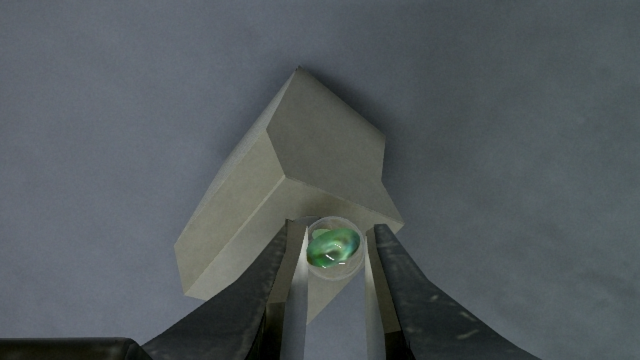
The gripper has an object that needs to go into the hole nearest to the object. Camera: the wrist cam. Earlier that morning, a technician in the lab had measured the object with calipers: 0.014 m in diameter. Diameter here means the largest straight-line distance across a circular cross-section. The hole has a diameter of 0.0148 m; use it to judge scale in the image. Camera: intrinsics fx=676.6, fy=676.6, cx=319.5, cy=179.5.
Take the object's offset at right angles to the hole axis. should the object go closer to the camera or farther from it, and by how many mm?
farther from the camera, 7 mm
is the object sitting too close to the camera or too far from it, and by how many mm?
too close to the camera, 7 mm
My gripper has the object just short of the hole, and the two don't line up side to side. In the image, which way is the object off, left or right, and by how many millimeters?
Right, 6 mm
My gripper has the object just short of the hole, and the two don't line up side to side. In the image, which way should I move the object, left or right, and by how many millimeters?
Left, 6 mm
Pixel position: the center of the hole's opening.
(302, 239)
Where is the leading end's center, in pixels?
(323, 225)
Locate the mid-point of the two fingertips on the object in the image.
(333, 219)
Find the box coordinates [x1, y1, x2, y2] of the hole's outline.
[272, 216, 332, 260]
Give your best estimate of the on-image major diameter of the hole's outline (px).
62 px
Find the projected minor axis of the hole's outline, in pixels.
41 px
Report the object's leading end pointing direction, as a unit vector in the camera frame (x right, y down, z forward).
[-0.32, -0.69, 0.66]
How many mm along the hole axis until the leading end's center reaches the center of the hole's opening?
5 mm
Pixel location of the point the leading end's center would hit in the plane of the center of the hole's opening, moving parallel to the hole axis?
(316, 211)
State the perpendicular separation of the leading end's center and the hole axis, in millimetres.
9 mm
